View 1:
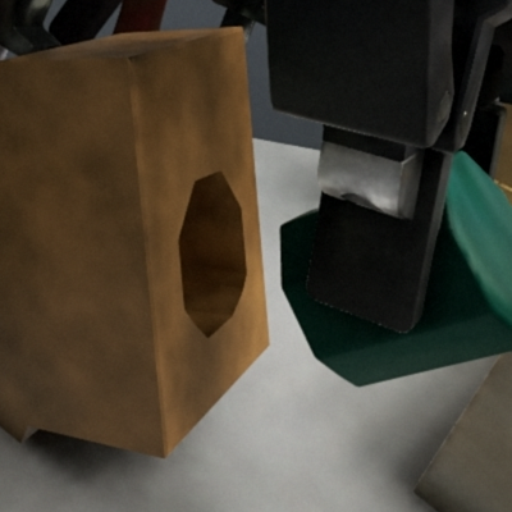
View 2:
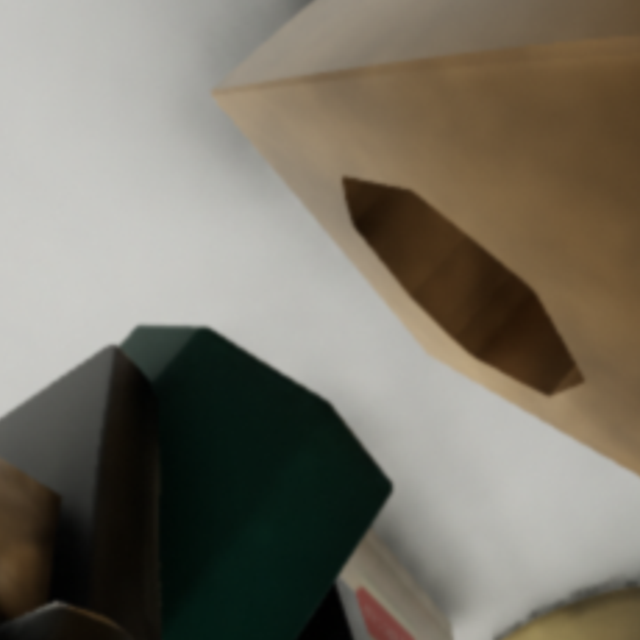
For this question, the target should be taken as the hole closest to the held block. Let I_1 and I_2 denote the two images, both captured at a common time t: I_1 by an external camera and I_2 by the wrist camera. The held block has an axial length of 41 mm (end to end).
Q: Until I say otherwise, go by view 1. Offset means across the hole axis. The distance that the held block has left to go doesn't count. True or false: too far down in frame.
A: True
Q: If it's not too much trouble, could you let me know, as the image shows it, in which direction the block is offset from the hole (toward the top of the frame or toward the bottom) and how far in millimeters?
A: Toward the bottom of the frame, 7.6 mm
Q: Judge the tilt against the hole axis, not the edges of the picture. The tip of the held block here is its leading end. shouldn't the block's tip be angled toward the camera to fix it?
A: yes
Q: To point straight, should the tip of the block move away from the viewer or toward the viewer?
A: toward
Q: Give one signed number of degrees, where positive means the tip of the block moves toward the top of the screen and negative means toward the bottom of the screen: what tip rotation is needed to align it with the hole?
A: 21
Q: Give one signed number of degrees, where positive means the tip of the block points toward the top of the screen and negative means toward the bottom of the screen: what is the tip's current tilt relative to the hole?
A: -21
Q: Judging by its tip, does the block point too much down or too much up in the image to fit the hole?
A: down
